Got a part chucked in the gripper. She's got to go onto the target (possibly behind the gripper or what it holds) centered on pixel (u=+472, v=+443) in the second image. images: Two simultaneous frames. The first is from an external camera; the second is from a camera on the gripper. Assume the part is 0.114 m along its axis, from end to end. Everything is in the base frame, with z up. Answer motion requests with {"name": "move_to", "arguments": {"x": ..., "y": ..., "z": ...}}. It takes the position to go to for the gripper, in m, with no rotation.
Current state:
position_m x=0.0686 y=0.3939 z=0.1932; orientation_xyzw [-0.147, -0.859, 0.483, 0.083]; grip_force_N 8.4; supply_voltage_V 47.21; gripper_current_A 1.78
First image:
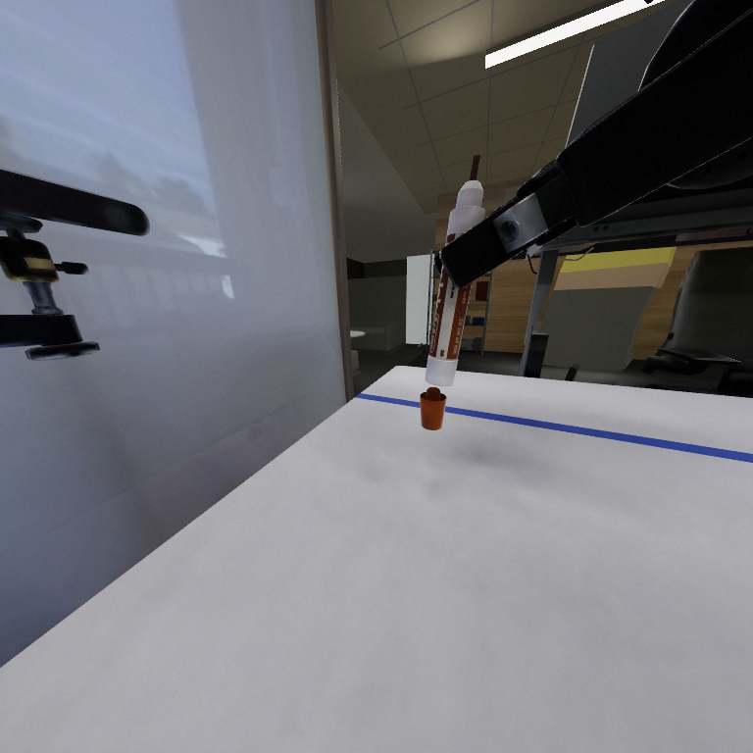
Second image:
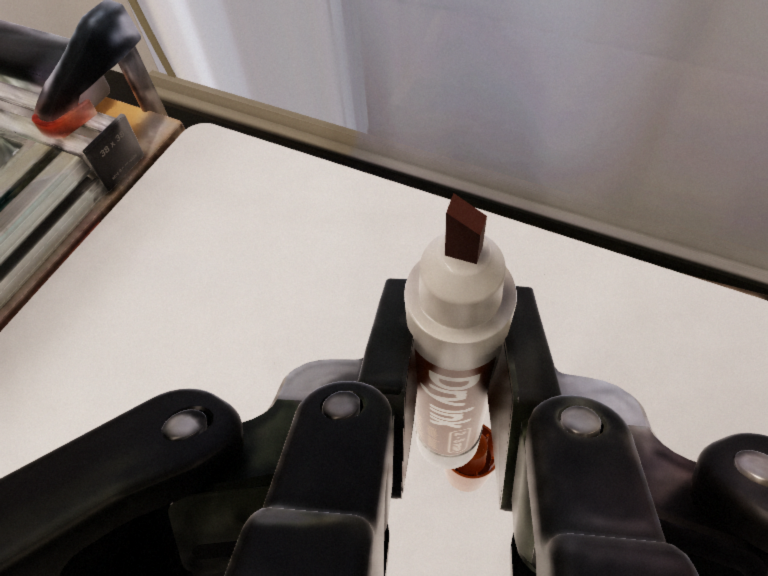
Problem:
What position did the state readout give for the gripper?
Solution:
x=0.0686 y=0.3939 z=0.1932
